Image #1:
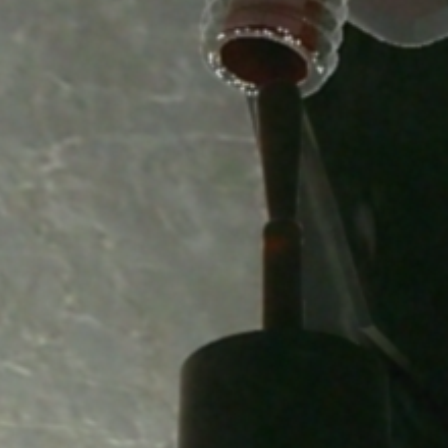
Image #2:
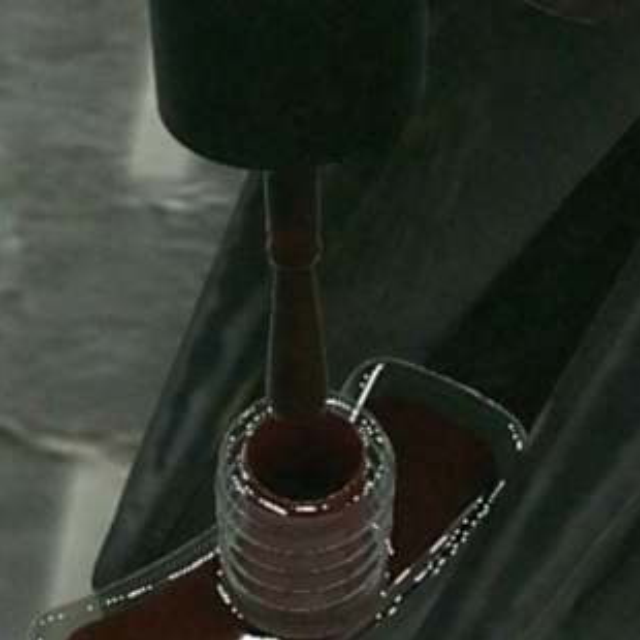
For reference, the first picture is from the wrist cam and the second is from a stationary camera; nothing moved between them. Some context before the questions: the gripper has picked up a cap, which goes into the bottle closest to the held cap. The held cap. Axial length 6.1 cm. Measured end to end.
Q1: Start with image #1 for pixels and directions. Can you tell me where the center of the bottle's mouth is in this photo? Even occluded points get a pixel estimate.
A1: (263, 63)
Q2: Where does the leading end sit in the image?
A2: (279, 87)
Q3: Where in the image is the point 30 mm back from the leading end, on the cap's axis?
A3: (281, 442)
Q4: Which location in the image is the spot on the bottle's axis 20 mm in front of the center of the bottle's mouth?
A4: (205, 279)
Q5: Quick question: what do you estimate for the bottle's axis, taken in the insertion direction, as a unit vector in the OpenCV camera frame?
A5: [0.24, -0.76, 0.60]
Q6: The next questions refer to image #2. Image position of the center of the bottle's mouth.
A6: (304, 453)
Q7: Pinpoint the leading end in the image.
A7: (298, 411)
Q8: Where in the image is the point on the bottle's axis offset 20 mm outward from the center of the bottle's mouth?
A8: (313, 265)
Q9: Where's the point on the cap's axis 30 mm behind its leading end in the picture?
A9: (286, 13)
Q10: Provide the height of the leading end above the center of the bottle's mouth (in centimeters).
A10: 0.22 cm
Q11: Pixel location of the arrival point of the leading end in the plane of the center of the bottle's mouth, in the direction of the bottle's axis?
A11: (297, 430)
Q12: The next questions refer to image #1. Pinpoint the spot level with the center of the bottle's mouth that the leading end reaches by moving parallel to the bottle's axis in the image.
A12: (285, 65)
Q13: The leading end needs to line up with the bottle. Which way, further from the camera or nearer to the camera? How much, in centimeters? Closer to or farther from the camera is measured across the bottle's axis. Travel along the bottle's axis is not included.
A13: Further, 0.06 cm
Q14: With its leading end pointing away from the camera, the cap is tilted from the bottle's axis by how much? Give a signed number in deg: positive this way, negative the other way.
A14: 3.3
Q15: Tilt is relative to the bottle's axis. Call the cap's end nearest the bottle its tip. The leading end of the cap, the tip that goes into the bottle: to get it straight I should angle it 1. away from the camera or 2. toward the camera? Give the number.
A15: 2
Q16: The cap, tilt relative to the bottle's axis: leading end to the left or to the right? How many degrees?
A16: Left, 12.3 degrees
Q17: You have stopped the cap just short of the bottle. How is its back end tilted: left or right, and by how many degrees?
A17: Right, 12.3°
